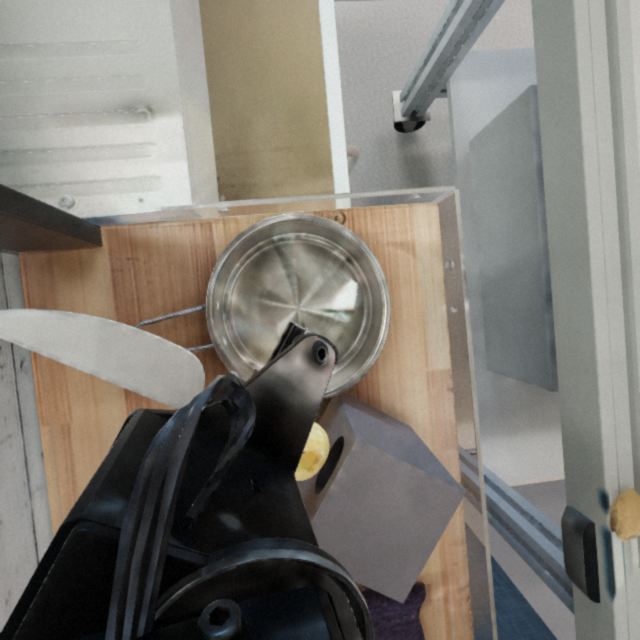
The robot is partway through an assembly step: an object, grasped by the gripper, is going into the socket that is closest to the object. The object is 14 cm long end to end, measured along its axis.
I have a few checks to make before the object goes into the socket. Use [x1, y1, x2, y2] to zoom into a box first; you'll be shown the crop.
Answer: [50, 270, 350, 570]
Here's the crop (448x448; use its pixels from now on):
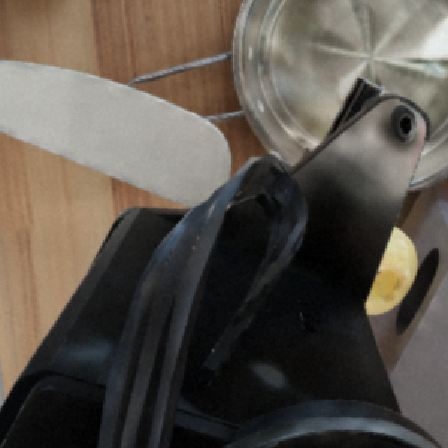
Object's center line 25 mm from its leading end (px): x=335, y=249
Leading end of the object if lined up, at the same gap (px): x=408, y=286
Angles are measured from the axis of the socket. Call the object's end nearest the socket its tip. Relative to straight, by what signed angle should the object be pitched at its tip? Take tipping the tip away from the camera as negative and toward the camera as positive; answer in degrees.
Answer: +7°
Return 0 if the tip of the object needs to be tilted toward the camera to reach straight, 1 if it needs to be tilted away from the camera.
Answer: 0
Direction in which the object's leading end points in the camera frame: [0.85, 0.49, 0.21]
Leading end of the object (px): x=409, y=284
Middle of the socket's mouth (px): x=416, y=290
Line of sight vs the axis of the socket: 74°
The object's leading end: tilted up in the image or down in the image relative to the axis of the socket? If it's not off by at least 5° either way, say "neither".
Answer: neither
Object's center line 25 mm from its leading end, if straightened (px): x=334, y=247
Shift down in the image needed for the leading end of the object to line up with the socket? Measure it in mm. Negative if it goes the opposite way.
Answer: 0.6
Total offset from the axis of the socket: 0.7 mm
